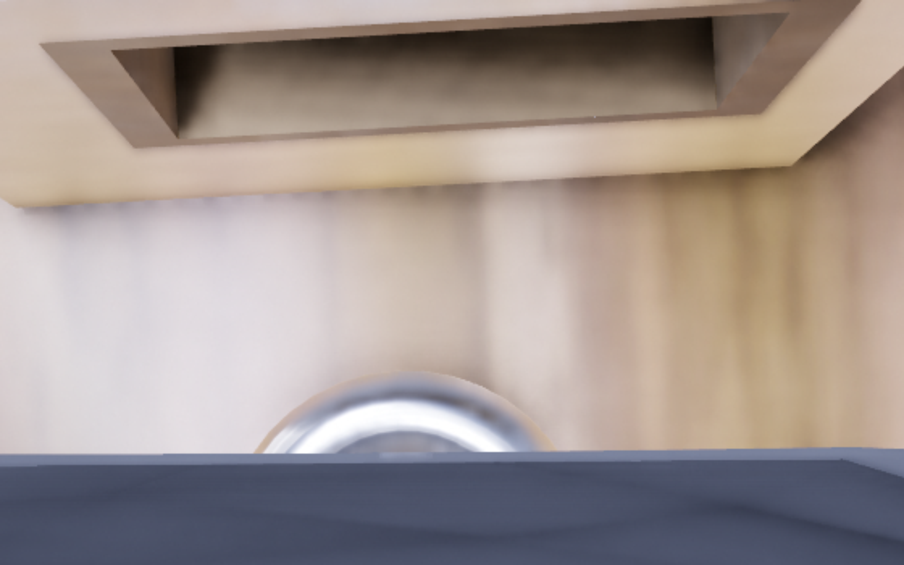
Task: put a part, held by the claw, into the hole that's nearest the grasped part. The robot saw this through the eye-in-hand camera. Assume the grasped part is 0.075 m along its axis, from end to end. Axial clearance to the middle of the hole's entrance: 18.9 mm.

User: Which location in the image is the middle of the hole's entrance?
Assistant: (447, 83)

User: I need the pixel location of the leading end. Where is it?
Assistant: (396, 370)

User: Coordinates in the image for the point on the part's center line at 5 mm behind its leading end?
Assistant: (399, 425)

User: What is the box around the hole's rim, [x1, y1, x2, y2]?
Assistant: [110, 12, 790, 139]

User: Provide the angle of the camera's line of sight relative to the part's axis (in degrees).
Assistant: 85 degrees

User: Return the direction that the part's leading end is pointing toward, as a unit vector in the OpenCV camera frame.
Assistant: [-0.05, -1.00, -0.01]

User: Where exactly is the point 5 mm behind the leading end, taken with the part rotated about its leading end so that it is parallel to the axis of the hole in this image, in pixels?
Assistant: (398, 425)

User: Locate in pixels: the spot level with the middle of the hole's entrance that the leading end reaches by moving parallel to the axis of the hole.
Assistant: (385, 160)

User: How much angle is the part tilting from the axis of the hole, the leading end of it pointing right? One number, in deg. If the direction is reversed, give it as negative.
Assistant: 0

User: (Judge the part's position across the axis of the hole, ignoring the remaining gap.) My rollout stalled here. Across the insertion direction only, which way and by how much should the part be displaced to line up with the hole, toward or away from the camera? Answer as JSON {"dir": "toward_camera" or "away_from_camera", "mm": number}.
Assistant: {"dir": "toward_camera", "mm": 26.1}

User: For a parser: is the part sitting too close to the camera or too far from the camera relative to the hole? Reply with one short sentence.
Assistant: It is too far from the camera.

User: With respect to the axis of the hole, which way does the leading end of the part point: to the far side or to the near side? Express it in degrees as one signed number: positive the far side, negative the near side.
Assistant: 0
